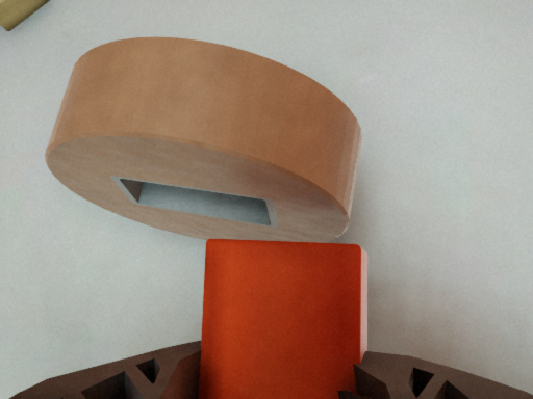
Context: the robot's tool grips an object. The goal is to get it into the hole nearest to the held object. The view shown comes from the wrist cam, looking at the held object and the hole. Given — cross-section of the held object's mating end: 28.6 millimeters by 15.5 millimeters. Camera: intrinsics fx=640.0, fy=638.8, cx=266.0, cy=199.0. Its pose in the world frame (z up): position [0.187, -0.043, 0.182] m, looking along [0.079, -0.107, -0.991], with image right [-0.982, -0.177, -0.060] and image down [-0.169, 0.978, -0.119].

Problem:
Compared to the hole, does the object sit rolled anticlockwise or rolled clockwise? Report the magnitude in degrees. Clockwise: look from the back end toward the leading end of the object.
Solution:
8 deg anticlockwise
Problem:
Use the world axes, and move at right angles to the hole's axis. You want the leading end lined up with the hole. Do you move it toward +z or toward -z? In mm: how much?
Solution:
9.1 mm -z
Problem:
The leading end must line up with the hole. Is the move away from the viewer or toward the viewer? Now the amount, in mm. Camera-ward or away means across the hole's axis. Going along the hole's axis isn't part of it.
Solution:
11.7 mm away
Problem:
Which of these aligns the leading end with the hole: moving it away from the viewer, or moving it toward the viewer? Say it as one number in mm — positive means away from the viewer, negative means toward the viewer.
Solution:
11.7
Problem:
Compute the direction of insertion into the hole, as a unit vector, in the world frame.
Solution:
[0.00, -0.98, -0.21]
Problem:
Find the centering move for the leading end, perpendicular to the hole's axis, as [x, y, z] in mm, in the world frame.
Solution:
[20.5, 2.0, -9.1]
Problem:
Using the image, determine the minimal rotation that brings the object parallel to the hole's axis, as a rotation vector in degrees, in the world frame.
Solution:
[9, 2, -8]
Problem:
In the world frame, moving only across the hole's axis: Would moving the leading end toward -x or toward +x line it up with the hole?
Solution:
+x
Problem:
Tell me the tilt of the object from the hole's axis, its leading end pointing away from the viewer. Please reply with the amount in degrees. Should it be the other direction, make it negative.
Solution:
-8
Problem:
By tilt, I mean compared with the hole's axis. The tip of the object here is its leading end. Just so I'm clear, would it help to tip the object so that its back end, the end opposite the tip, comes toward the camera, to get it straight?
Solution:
Yes
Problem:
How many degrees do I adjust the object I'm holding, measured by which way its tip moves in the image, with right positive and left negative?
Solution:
9°
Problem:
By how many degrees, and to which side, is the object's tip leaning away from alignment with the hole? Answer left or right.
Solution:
9 degrees, left
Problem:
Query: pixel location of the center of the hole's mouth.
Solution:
(197, 202)
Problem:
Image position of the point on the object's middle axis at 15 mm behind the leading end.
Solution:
(285, 322)
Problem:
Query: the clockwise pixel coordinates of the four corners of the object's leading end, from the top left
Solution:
(204, 236), (360, 238), (367, 247), (228, 245)
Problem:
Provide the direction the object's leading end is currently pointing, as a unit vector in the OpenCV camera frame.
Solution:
[0.04, -0.98, 0.17]
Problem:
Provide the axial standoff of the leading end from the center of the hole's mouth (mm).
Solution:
7.6
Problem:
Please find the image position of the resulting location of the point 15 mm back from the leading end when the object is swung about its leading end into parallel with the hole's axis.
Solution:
(274, 320)
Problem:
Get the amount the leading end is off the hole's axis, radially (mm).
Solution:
22.5
